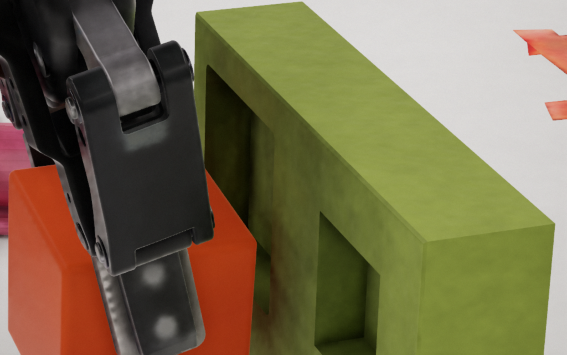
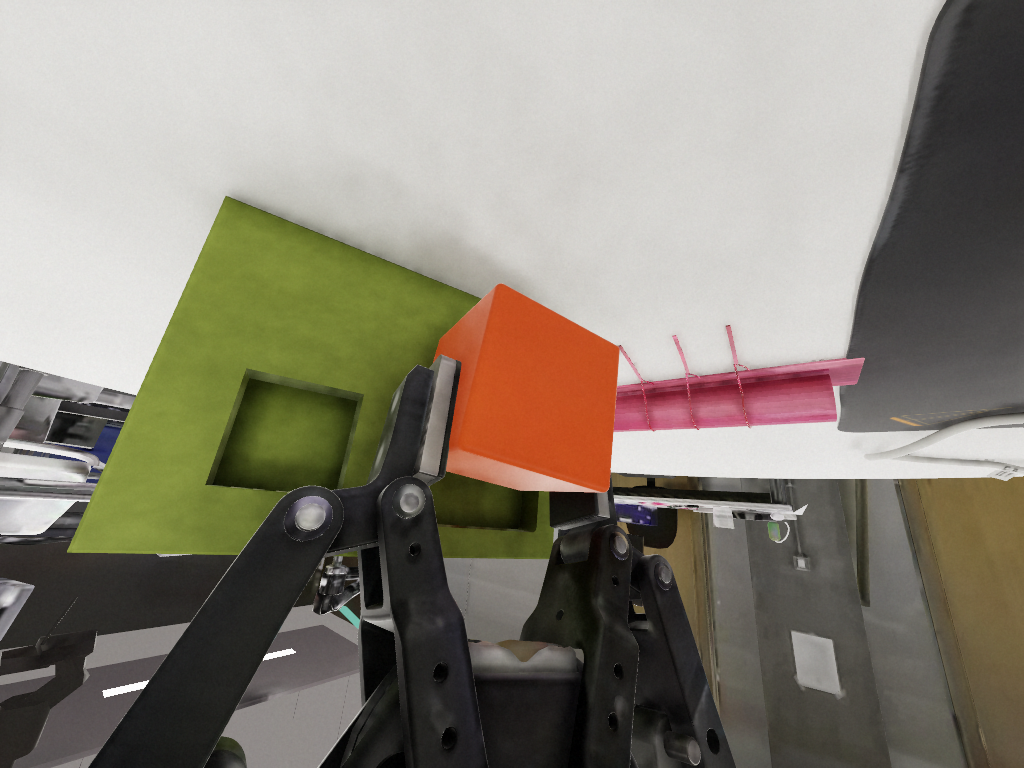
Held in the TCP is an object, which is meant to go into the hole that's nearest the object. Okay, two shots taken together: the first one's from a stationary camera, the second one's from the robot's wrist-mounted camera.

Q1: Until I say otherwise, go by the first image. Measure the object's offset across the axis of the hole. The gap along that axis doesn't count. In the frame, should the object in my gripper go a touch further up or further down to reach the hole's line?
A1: up

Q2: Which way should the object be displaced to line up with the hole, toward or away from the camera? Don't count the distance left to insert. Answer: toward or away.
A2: away

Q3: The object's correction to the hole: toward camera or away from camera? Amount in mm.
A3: Away from camera, 3 mm.

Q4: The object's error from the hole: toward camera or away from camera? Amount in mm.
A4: Toward camera, 3 mm.

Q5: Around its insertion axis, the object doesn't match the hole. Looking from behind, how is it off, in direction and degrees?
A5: Clockwise by 6°

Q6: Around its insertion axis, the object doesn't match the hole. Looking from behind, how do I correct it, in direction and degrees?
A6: Counter-clockwise by 6°
